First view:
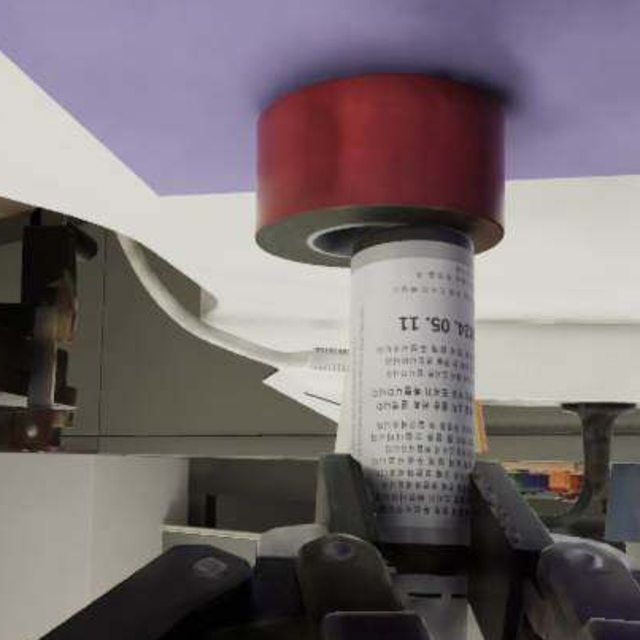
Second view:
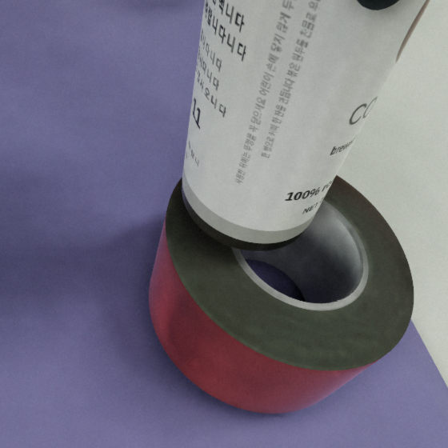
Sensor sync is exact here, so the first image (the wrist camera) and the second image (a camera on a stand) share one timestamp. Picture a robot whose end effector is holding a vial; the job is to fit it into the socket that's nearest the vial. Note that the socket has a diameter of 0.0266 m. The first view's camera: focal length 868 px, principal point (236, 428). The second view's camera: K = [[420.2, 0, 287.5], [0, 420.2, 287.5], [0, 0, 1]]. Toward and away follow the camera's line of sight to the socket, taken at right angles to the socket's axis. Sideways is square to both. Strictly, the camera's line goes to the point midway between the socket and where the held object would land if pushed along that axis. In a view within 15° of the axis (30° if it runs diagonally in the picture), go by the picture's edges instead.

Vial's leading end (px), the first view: (411, 243)
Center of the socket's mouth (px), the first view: (377, 242)
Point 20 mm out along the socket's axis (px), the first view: (375, 336)
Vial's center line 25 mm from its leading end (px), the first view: (410, 367)
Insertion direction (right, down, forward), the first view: [0.03, -1.00, 0.04]
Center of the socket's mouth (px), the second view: (302, 242)
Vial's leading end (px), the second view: (247, 202)
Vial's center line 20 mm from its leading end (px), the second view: (277, 109)
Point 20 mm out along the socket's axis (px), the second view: (355, 167)
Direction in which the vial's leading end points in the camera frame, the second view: [-0.30, 0.50, 0.81]
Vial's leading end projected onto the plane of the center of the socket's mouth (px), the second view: (242, 213)
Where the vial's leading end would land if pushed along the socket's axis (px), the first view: (412, 228)

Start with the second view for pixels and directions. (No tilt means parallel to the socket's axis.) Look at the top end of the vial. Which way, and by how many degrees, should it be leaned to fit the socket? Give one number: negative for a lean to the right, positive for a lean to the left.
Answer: -5°

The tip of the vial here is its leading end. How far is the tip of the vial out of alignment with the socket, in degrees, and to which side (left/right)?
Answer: 5 degrees, right

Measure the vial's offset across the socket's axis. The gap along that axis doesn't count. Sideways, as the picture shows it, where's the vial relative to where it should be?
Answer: Too far left

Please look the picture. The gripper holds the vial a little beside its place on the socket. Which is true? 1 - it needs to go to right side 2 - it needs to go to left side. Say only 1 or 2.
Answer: 1

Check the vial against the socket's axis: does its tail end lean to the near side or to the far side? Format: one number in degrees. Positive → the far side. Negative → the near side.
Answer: -4

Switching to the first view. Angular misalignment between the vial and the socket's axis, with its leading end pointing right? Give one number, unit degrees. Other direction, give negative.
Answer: 0

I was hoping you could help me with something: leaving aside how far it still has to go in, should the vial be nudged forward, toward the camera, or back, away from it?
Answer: back

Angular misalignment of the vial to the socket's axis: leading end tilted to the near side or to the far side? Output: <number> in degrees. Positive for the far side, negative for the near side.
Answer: 6

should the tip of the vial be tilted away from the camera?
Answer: no
